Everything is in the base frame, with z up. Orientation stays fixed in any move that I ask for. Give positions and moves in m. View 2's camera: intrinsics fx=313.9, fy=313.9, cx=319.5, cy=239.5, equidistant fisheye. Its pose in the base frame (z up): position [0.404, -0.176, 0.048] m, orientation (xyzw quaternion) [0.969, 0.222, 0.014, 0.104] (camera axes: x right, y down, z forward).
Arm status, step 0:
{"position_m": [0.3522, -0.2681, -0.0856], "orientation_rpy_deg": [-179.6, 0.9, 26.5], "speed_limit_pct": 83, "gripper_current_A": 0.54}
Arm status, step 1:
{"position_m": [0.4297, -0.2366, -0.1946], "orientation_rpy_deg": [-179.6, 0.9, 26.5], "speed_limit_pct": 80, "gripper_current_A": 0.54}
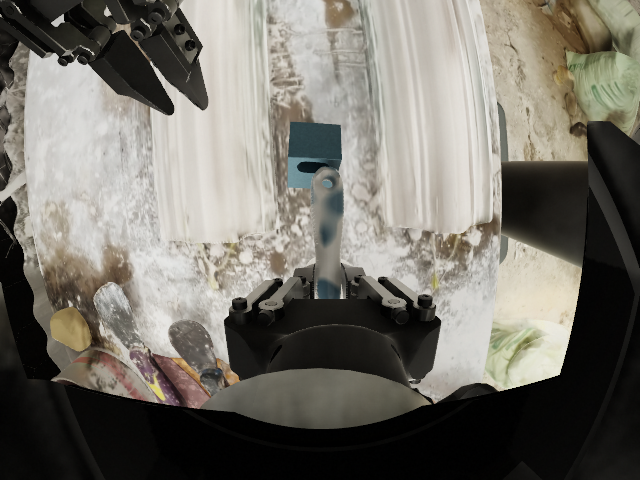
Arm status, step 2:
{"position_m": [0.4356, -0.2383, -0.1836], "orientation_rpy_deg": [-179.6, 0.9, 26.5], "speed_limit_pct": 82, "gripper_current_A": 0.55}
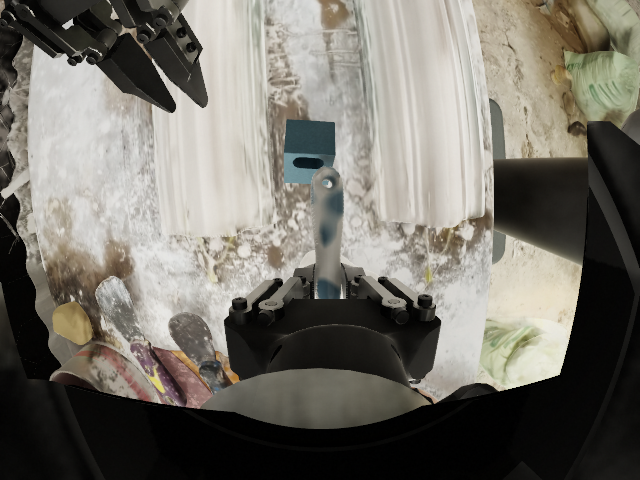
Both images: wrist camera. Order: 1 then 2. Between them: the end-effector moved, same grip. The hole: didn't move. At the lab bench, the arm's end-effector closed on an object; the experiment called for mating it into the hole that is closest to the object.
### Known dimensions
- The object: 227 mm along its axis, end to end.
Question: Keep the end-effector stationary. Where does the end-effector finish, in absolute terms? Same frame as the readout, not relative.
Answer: [0.4356, -0.2383, -0.1836]
